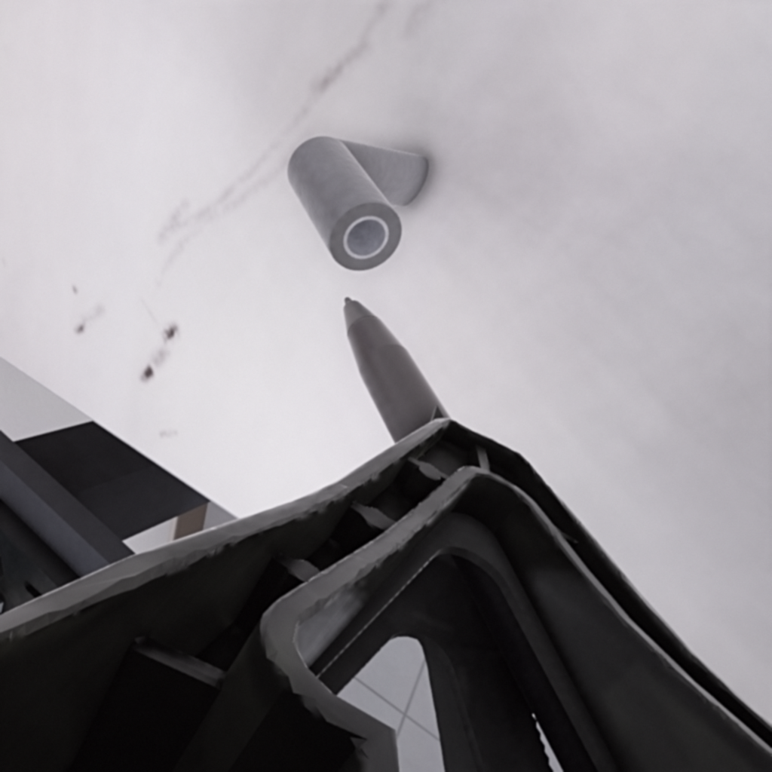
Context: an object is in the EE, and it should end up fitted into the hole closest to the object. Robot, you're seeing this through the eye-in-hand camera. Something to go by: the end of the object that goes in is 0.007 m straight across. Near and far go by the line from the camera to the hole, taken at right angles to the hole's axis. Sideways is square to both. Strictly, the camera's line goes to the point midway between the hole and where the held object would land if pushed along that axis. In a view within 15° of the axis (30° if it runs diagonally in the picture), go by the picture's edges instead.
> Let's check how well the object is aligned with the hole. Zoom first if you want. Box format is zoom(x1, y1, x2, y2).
zoom(220, 170, 460, 410)
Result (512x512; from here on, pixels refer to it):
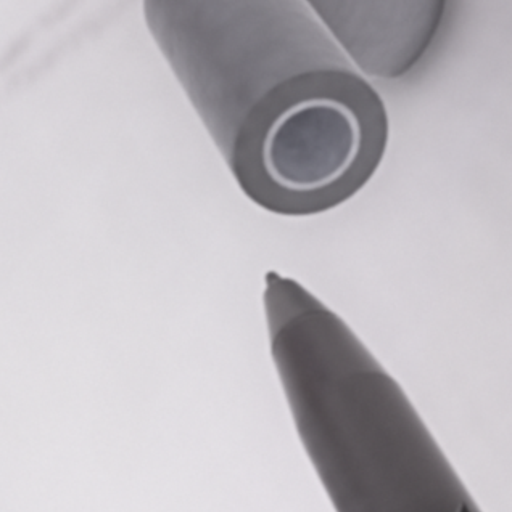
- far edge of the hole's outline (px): (329, 175)
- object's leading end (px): (269, 274)
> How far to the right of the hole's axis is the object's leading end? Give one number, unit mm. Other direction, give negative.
-9.5
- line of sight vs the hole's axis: 37°
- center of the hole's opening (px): (312, 145)
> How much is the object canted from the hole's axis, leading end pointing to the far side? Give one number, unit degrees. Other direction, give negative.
3
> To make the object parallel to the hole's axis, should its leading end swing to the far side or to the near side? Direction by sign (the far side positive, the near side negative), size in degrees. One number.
-3
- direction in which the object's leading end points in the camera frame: [-0.34, -0.61, 0.71]
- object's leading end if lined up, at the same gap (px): (354, 208)
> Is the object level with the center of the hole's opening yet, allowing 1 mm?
no
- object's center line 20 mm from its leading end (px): (345, 404)
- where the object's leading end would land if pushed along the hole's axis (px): (232, 208)
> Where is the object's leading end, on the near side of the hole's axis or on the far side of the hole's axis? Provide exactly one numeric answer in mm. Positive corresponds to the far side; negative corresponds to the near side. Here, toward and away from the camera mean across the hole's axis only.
1.2
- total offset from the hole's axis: 9.5 mm
